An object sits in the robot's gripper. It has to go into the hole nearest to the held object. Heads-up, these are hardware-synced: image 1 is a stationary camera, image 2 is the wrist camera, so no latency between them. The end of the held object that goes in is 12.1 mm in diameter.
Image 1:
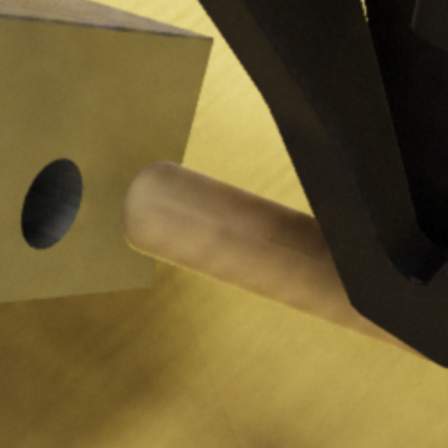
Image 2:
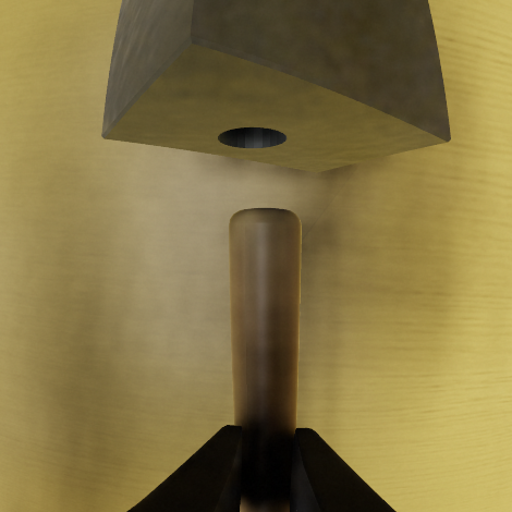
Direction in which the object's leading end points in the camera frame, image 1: [-0.77, -0.32, 0.56]
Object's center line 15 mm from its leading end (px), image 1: (237, 238)
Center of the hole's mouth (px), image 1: (52, 204)
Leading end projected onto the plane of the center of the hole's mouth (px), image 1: (57, 169)
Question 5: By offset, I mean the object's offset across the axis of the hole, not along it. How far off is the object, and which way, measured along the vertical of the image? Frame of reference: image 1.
4.6 mm toward the top
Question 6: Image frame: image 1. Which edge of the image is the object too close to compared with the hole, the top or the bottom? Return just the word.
top
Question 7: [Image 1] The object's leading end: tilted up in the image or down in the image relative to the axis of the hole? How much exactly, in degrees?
0°
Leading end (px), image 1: (142, 201)
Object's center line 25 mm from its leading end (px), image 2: (264, 358)
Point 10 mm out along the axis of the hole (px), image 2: (252, 191)
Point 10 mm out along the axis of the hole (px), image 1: (111, 227)
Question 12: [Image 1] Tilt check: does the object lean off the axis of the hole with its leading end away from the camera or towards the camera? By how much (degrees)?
1° away
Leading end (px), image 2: (265, 210)
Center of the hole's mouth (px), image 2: (252, 138)
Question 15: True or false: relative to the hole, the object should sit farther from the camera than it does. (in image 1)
True
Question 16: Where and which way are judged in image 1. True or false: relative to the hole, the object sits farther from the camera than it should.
False
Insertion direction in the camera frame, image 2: [-0.01, -1.00, 0.06]
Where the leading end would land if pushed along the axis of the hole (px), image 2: (264, 131)
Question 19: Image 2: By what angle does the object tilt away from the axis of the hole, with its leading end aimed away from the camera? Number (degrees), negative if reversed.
0
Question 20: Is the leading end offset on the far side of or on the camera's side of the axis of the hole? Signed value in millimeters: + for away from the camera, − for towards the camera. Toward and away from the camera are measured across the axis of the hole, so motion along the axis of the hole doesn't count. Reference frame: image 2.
-4.3
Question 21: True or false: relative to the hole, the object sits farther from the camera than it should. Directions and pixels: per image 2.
False
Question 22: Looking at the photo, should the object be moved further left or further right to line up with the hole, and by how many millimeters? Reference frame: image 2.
Further left, 2.3 mm
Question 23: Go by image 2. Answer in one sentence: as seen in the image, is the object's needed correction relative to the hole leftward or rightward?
Its needed correction is leftward.
